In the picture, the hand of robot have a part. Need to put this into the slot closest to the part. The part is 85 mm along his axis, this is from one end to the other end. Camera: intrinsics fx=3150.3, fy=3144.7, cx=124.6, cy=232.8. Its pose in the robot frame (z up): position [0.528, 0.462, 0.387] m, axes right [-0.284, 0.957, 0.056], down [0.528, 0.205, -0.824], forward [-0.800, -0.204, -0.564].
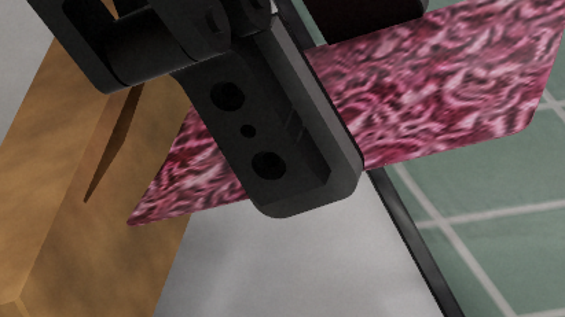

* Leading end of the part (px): [163, 158]
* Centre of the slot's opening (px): [119, 133]
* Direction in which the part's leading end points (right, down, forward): [-0.86, 0.22, 0.46]
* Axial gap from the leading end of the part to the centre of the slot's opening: 7 mm
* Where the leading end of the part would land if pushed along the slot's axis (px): [131, 168]
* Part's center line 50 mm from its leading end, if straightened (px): [389, 87]
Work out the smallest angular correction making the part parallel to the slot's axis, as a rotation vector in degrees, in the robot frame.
[0, -2, 4]
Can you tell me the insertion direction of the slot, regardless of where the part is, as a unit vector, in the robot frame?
[0.07, -0.87, -0.49]
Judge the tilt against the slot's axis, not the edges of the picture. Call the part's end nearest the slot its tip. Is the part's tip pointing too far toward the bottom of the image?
No
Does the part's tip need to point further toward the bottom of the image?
Yes
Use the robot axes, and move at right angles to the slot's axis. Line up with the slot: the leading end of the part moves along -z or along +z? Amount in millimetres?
+z, 6 mm
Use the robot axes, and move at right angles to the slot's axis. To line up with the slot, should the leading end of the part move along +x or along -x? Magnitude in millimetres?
-x, 2 mm
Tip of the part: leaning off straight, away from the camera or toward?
Away
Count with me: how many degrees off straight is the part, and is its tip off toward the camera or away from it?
4 degrees, away from the camera.
